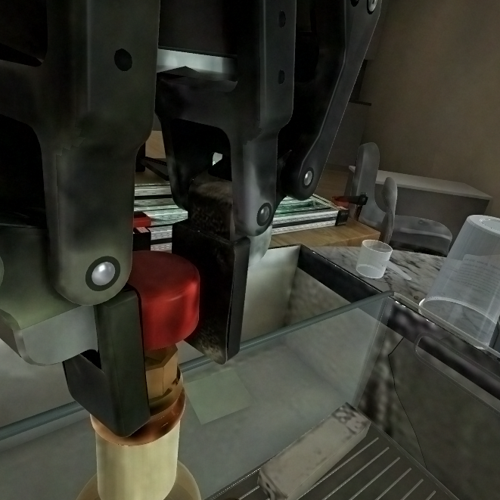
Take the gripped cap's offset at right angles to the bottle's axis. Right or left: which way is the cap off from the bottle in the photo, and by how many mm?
Right, 2.2 mm
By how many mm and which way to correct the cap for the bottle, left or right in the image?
2.2 mm left
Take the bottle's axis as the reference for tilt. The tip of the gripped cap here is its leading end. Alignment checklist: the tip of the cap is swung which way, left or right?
right
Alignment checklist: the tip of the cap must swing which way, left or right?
left
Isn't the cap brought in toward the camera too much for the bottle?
Yes
